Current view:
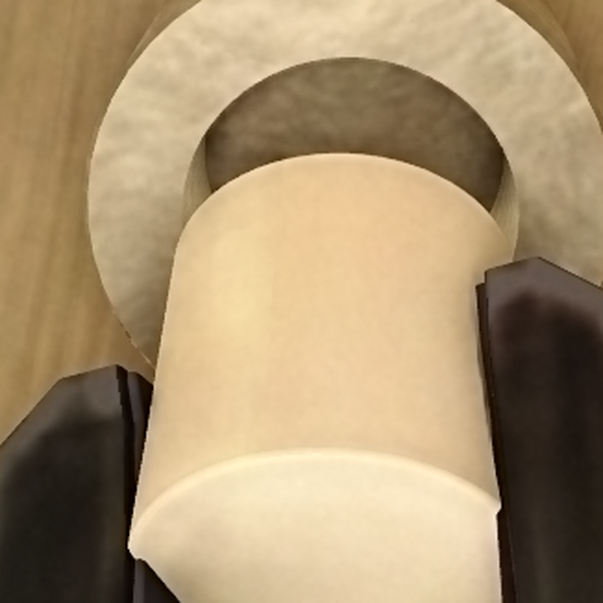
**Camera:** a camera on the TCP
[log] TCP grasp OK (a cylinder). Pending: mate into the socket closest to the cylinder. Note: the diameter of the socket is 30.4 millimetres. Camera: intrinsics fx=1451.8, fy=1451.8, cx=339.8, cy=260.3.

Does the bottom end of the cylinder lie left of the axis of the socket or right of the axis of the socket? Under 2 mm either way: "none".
none
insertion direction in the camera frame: [0.03, -0.39, 0.92]
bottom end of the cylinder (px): (343, 280)
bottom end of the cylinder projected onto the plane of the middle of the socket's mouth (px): (346, 243)
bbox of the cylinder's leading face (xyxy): [174, 152, 514, 389]
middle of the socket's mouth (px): (349, 221)
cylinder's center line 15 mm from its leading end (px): (337, 417)
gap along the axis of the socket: 8.3 mm
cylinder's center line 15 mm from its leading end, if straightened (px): (338, 359)

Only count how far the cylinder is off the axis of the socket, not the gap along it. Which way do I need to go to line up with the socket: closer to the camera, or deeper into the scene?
Closer to the camera.

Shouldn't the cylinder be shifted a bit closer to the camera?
Yes

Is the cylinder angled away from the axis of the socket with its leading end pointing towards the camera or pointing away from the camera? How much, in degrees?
22° towards

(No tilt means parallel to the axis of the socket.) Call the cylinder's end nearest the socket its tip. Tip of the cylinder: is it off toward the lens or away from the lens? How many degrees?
Toward the lens, 22°
